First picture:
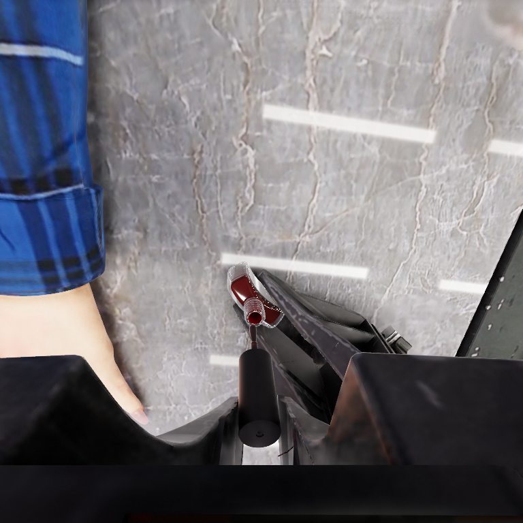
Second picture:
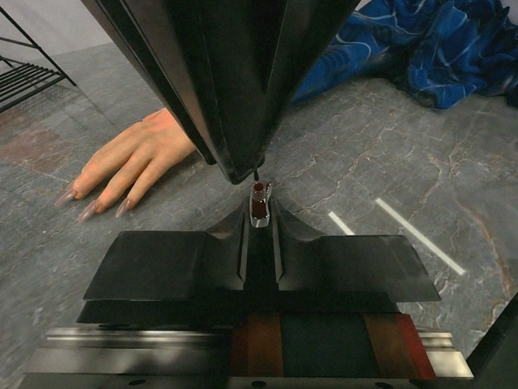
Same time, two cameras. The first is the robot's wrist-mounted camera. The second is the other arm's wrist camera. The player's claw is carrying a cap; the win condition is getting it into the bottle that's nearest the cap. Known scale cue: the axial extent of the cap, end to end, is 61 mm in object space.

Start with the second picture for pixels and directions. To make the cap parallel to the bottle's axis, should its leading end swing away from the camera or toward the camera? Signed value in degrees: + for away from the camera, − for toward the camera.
-4
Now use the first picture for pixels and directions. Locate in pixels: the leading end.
(252, 327)
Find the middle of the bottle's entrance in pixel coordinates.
(255, 318)
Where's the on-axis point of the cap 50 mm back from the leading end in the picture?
(257, 408)
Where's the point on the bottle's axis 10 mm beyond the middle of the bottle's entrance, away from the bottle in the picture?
(255, 328)
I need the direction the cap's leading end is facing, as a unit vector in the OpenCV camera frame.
[-0.06, -0.43, 0.90]
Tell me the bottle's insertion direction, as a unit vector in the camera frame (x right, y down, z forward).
[-0.06, -0.34, 0.94]
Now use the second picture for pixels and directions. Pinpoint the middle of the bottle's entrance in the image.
(258, 187)
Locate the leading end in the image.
(256, 179)
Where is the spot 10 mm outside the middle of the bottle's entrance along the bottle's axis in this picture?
(258, 179)
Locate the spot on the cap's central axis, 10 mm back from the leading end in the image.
(255, 172)
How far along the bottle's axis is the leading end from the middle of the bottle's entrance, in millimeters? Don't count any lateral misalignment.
8.8 mm
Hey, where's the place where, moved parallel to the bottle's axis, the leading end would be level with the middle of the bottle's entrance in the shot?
(257, 185)
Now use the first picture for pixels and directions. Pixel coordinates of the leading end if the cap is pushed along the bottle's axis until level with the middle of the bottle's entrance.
(252, 318)
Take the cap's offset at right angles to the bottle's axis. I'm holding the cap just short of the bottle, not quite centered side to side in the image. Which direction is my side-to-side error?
Leftward.
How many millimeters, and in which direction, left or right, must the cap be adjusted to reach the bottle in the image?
1.6 mm, right
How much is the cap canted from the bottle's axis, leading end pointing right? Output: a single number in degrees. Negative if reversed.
0
